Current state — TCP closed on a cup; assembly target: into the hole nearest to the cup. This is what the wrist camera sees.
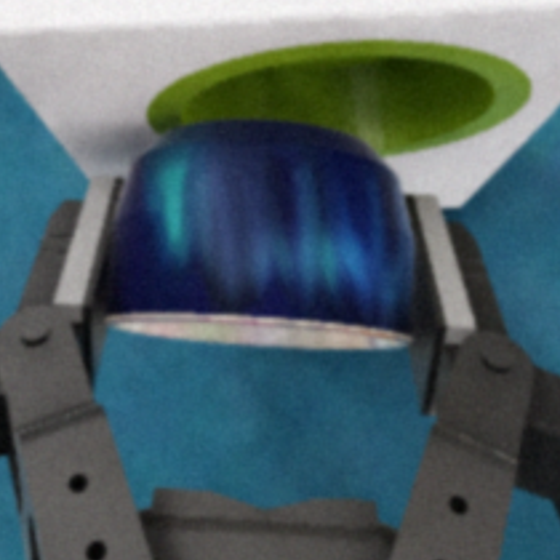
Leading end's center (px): (265, 151)
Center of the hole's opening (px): (336, 113)
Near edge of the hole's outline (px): (339, 56)
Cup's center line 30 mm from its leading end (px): (258, 298)
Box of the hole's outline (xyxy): [181, 55, 495, 155]
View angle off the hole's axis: 73 deg
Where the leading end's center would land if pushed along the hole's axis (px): (264, 136)
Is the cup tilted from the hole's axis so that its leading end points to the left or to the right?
Right
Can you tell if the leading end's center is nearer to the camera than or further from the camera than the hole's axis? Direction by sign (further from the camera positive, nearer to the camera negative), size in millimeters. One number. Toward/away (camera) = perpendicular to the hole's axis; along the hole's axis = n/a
13
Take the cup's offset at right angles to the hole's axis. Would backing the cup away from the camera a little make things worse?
Yes
